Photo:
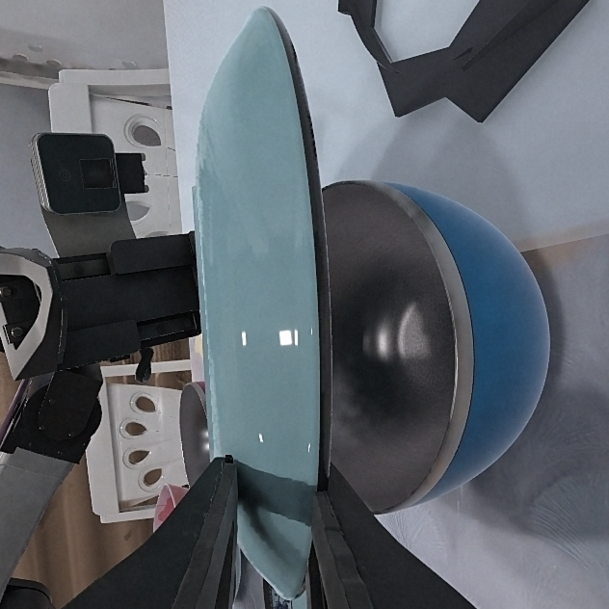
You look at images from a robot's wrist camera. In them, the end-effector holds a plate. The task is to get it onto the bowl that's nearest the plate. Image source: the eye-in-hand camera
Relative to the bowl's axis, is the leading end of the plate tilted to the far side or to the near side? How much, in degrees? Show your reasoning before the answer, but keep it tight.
If it were straight, the plate would be seen about 67° from end-on
It's seen about 82° from end-on
Its rear end leans 82 - 67 = 15° to the far side, so its leading end points to the near side
=> 15 degrees to the near side
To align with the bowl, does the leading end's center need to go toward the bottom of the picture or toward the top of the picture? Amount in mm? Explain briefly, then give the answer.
Leading end at (258, 326), bowl at (325, 352)
Gap along the axis ≈ 25.3 mm
Pushed straight on, it lands at (316, 322)
Its miss has a component of 30.6 px toward the top of the picture
Scale that way ≈ 2.56 px/mm
Offset = 30.6 / 2.56 = 12.0 mm
=> 12.0 mm down
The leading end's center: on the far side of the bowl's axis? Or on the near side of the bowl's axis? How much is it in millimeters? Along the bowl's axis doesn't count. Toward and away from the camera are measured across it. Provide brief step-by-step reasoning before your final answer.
Leading end at (258, 326), bowl at (325, 352)
Gap along the axis ≈ 25.3 mm
Pushed straight on, it lands at (316, 322)
Its miss has a component of 7.3 px to the far side
Scale that way ≈ 1.37 px/mm
Offset = 7.3 / 1.37 = 5.3 mm
=> 5.3 mm to the far side
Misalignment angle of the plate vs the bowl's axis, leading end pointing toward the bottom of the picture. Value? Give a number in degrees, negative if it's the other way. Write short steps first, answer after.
Leading end at (258, 326)
20 mm back along its center line: (204, 329)
If it were straight, that would be at (206, 329)
The difference has a component of 0.9 px toward the top of the picture
At about 2.77 px/mm, that's 0.9 / 2.77 = 0.3 mm
Its rear end leans asin(0.3 / 20) = 1° that way, so its leading end points toward the bottom of the picture
=> 1
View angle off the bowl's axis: 58 degrees
